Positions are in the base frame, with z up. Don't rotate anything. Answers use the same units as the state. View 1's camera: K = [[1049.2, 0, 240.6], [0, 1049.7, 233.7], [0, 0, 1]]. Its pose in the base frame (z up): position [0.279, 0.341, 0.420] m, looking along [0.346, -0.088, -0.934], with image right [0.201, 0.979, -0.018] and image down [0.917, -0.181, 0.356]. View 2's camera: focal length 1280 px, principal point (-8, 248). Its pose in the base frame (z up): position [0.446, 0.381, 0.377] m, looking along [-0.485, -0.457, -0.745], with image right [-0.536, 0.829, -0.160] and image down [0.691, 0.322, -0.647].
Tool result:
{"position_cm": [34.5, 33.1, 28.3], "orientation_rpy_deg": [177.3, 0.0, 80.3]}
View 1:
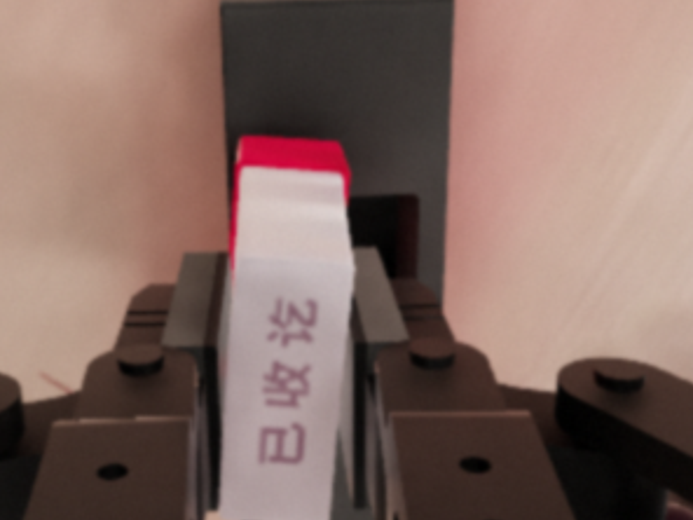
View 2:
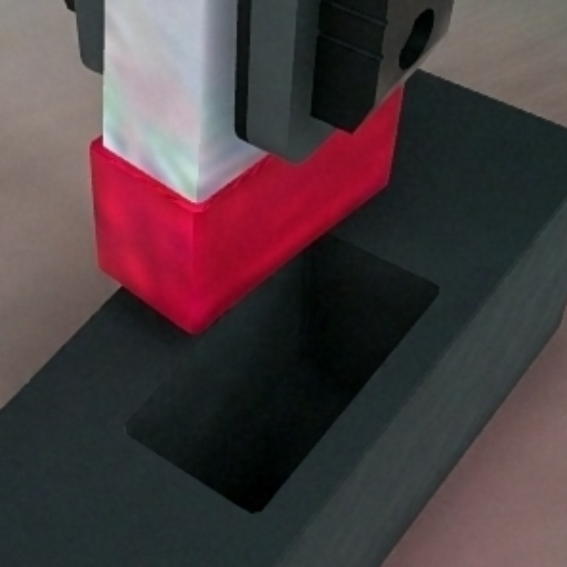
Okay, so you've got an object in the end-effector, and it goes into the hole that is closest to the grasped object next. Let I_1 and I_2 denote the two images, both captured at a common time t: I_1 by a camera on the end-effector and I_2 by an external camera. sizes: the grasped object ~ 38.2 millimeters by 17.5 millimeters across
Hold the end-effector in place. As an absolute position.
[34.5, 33.1, 28.3]

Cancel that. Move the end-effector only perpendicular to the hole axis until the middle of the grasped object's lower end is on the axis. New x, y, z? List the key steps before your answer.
Now at [34.5, 33.1, 28.3]
Move by [1.5, 1.2, 0.0]
x: 34.5 + 1.5 = 36.0
y: 33.1 + 1.2 = 34.3
z: 28.3 + 0.0 = 28.3
So: [36.0, 34.3, 28.3]
